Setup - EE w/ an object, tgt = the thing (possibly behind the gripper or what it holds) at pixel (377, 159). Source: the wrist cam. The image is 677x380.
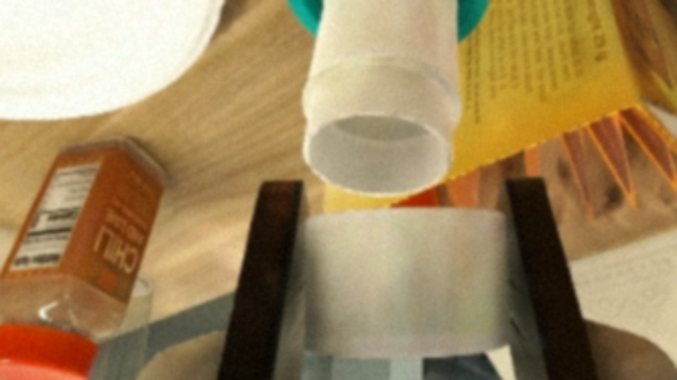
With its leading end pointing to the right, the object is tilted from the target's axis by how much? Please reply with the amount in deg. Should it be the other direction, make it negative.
-4

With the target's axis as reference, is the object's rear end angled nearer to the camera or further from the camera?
Further

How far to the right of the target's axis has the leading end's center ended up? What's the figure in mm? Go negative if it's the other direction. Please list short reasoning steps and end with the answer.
Leading end at x=405, y=217, target at x=377, y=159
Gap along the axis ≈ 17.5 mm
Pushed straight on, it lands at x=408, y=132
Its miss has a component of 29.1 px to the right
Scale that way ≈ 5.25 px/mm
Offset = 29.1 / 5.25 = 5.5 mm
Answer: 5.5

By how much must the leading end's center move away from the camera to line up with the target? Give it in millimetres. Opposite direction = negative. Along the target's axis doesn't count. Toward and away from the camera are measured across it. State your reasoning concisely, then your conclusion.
Leading end at x=405, y=217, target at x=377, y=159
Gap along the axis ≈ 17.5 mm
Pushed straight on, it lands at x=408, y=132
Its miss has a component of 28.7 px nearer to the camera
Scale that way ≈ 2.96 px/mm
Offset = 28.7 / 2.96 = 9.7 mm
Answer: 9.7

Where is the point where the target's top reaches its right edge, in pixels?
x=453, y=163

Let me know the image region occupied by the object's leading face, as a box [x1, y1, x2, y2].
[306, 206, 504, 225]

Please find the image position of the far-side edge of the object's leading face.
x=400, y=225
